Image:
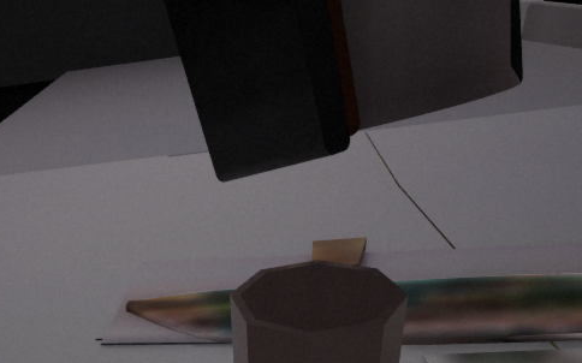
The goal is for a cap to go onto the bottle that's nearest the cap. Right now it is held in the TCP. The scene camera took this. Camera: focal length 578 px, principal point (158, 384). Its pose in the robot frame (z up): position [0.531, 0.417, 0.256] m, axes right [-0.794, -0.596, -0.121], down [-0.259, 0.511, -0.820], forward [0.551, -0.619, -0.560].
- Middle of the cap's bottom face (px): (371, 117)
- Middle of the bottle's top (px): (316, 294)
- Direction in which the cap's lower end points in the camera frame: [0.24, 0.89, 0.39]
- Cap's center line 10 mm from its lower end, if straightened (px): (378, 23)
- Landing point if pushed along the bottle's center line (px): (358, 281)
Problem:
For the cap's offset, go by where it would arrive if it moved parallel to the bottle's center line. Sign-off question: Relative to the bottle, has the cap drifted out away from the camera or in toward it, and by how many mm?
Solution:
Out away from the camera, 4.4 mm
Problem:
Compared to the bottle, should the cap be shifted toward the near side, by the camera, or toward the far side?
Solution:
Toward the near side, 4.4 mm.
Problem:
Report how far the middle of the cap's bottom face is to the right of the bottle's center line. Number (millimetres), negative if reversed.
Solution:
+5.8
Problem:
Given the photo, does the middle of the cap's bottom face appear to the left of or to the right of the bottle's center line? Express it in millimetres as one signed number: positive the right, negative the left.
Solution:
+5.8
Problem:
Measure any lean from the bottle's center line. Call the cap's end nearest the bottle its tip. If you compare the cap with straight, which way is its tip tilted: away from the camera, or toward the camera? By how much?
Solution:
Toward the camera, 8.0 degrees
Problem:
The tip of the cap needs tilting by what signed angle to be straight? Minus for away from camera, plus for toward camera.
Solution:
-8.0°
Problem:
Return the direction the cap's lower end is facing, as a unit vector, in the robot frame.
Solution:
[-0.20, 0.07, -0.98]
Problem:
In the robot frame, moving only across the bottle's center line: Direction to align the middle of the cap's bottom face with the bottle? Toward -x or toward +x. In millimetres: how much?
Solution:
3.8 mm +x
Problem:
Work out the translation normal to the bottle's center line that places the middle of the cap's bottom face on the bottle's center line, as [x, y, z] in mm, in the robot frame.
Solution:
[3.8, 6.2, 0.0]
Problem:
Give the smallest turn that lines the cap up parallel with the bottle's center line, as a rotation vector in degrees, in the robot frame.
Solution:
[-4, -12, 0]
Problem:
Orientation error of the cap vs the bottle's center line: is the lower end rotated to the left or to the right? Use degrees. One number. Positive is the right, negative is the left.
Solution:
+9.4
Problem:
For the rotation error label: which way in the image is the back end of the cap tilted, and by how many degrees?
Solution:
Left, 9.4°
